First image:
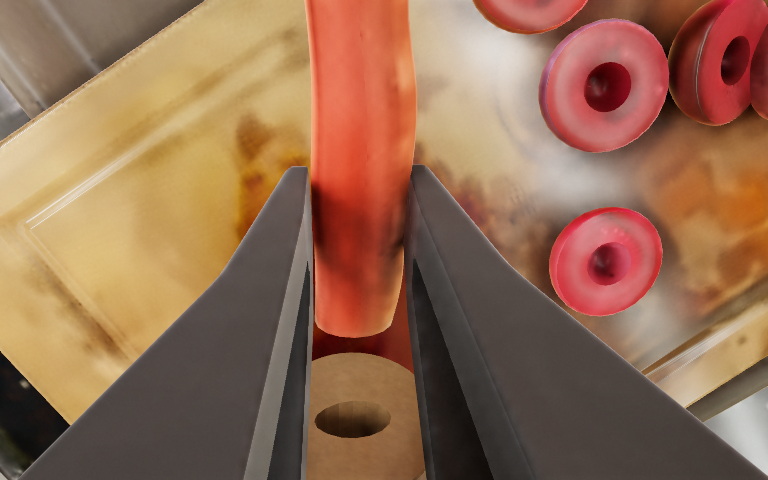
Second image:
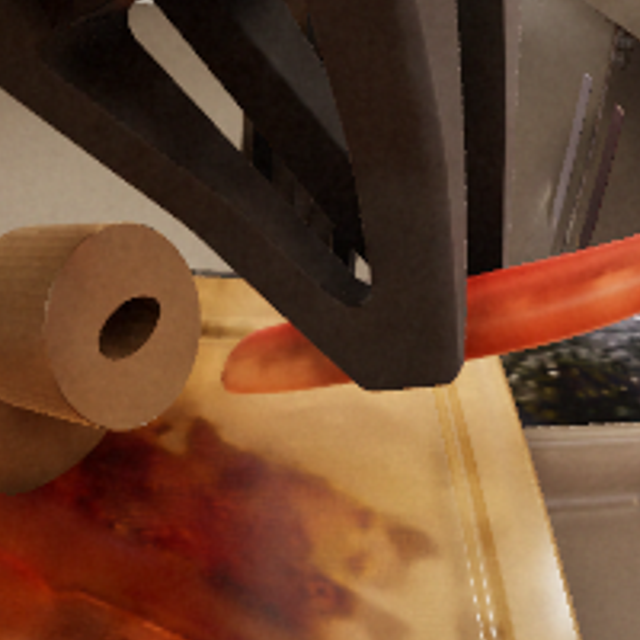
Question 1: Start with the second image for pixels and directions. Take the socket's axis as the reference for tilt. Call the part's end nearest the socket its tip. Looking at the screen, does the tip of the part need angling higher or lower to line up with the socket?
Higher
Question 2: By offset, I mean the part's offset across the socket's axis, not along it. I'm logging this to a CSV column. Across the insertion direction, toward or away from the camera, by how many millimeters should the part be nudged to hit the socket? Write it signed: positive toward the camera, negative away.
2.6
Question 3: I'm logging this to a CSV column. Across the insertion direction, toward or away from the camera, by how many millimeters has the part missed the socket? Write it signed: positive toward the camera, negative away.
-2.6
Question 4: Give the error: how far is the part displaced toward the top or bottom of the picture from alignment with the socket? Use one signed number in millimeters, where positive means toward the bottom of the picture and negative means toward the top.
+4.4 mm
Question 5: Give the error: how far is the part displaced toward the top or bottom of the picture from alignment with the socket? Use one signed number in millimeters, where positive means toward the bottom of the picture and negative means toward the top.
+4.4 mm
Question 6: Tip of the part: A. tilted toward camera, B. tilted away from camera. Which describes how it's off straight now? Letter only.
B
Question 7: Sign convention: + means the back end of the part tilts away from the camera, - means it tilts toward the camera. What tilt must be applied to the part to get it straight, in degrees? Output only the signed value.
+7
